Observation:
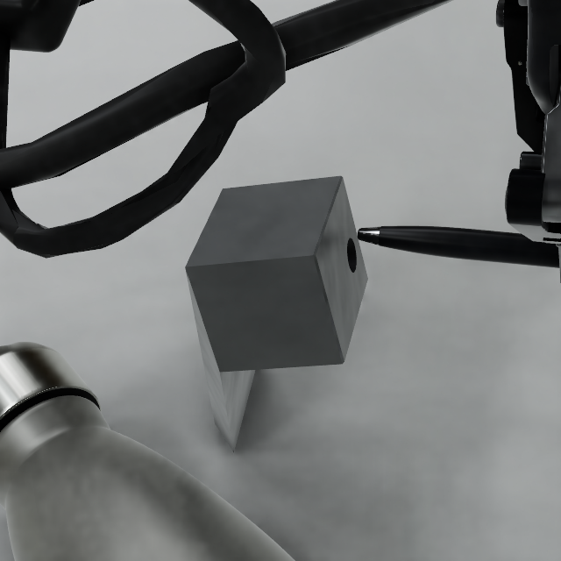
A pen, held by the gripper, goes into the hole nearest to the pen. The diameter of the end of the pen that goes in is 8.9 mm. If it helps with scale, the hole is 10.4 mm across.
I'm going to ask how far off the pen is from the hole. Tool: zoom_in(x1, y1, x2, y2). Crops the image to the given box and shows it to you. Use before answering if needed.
zoom_in(290, 150, 450, 310)
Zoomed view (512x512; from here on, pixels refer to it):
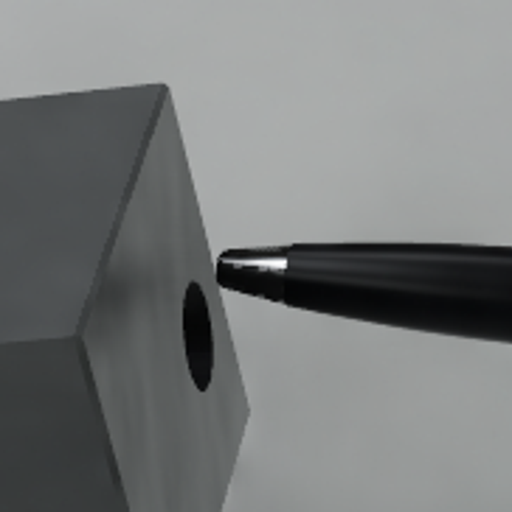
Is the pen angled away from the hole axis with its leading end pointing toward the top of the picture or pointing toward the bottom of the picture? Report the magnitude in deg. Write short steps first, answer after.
Leading end at [218, 268]
20 mm back along its center line: [432, 288]
If it were straight, that would be at [432, 248]
The difference has a component of 40.3 px toward the bottom of the picture
At about 10.99 px/mm, that's 40.3 / 10.99 = 3.7 mm
Its back end leans asin(3.7 / 20) = 11° that way, so its leading end points toward the top of the picture
=> 11° up
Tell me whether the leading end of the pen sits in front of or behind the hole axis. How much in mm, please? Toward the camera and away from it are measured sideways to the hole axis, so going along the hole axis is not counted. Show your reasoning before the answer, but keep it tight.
Leading end at [218, 268], hole at [198, 336]
Gap along the axis ≈ 3.5 mm
Pushed straight in, it lands at [182, 271]
Its miss has a component of 9.8 px toward the viewer
Scale that way ≈ 2.78 px/mm
Offset = 9.8 / 2.78 = 3.5 mm
=> 3.5 mm in front
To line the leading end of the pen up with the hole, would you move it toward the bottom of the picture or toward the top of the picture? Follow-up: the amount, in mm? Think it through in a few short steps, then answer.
Leading end at [218, 268], hole at [198, 336]
Gap along the axis ≈ 3.5 mm
Pushed straight in, it lands at [182, 271]
Its miss has a component of 65.7 px toward the top of the picture
Scale that way ≈ 10.76 px/mm
Offset = 65.7 / 10.76 = 6.1 mm
=> 6.1 mm down
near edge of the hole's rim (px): [183, 337]
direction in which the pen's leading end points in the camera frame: [-0.95, -0.10, 0.29]
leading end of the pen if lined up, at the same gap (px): [234, 332]
